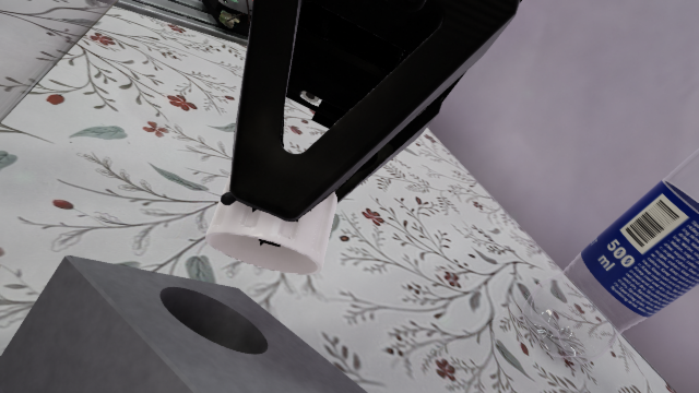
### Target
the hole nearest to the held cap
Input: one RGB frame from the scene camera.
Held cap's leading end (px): x=264, y=255
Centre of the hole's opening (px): x=216, y=318
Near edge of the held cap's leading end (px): x=267, y=239
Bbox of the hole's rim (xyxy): [160, 286, 267, 354]
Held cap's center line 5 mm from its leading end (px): x=270, y=235
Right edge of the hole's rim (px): x=267, y=347
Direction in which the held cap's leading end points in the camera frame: [-0.21, 0.89, -0.40]
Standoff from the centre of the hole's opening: 19.5 mm
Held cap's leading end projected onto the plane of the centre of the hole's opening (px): x=220, y=327
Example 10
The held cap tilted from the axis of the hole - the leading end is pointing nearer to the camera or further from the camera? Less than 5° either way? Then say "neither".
Nearer
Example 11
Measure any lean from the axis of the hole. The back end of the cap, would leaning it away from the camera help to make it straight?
No
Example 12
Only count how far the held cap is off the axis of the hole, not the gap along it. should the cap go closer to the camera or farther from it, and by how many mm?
farther from the camera, 4.0 mm
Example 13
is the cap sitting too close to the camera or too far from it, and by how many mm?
too close to the camera, 4.0 mm
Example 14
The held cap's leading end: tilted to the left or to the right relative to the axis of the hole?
Right
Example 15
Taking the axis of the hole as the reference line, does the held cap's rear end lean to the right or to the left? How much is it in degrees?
14° left
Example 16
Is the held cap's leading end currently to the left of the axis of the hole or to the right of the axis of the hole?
Right
